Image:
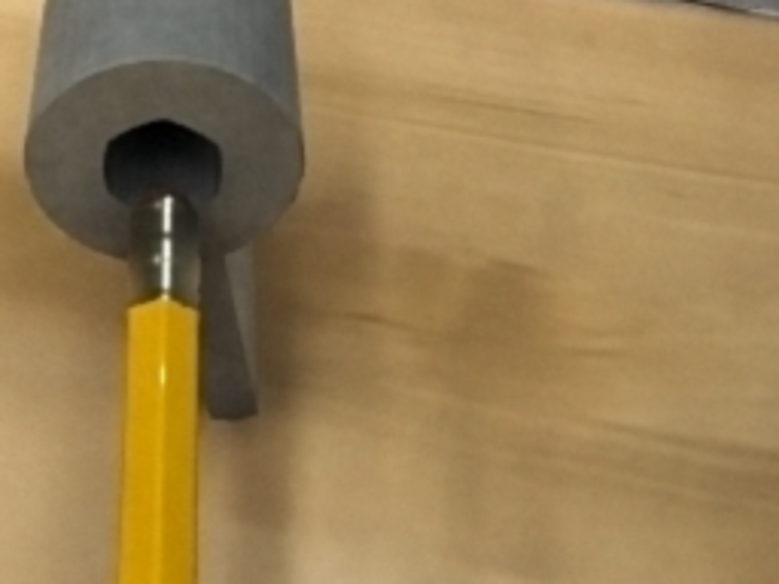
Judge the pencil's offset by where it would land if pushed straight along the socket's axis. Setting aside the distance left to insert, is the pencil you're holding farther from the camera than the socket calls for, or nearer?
Farther
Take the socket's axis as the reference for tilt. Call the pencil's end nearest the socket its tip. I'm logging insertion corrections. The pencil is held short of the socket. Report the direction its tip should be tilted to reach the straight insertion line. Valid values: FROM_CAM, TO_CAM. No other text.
FROM_CAM
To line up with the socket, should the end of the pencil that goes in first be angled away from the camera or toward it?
away
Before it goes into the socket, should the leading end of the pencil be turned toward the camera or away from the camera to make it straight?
away
